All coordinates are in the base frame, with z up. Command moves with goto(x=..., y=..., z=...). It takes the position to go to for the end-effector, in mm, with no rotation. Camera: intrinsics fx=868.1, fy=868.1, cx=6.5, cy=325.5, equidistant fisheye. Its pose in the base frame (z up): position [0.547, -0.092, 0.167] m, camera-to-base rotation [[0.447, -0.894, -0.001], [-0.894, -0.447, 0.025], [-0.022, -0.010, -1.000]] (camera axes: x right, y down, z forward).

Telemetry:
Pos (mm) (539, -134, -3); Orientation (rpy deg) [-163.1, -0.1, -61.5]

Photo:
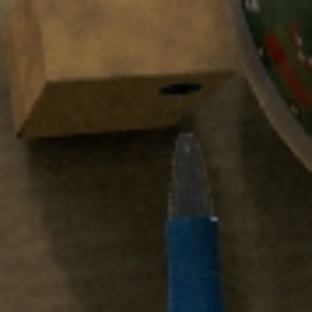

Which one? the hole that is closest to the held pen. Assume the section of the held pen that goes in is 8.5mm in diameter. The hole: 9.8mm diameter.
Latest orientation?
[-163.1, -0.1, -61.5]
